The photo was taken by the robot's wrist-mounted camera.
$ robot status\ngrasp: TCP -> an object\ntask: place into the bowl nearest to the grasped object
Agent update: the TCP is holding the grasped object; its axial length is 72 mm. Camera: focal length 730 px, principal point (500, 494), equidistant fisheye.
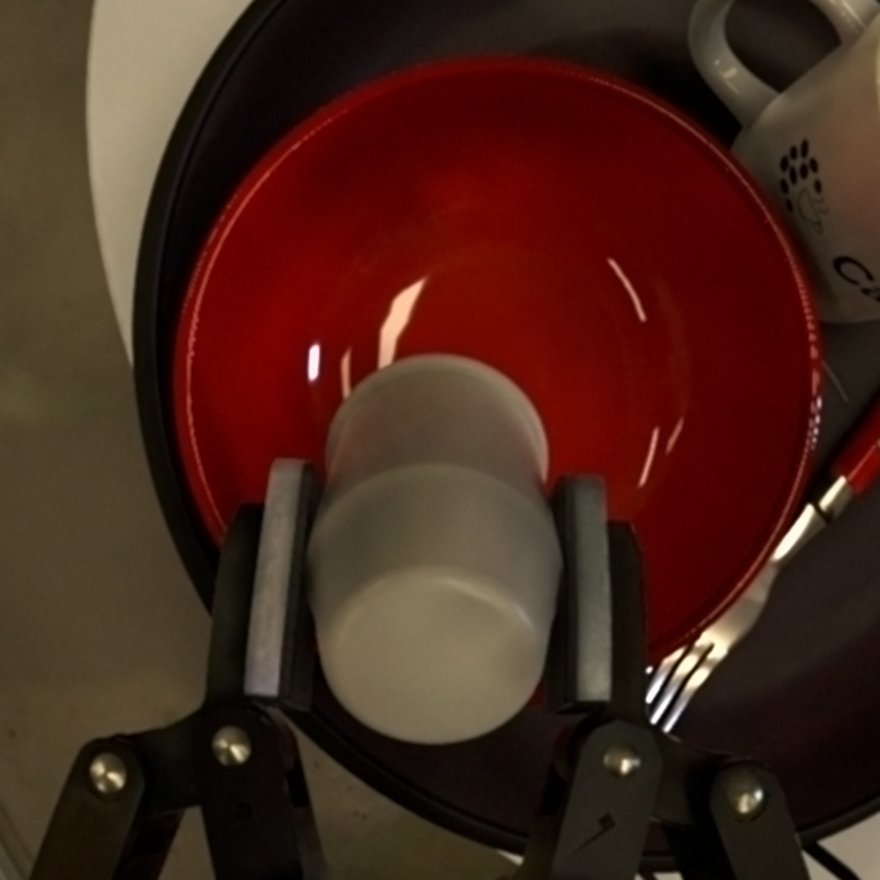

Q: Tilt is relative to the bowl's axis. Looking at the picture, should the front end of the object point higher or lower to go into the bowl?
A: lower

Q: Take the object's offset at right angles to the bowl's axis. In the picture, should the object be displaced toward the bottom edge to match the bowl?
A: No

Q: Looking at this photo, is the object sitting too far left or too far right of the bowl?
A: It's sitting too far left.

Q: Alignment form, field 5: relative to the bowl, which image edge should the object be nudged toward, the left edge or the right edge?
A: Right edge
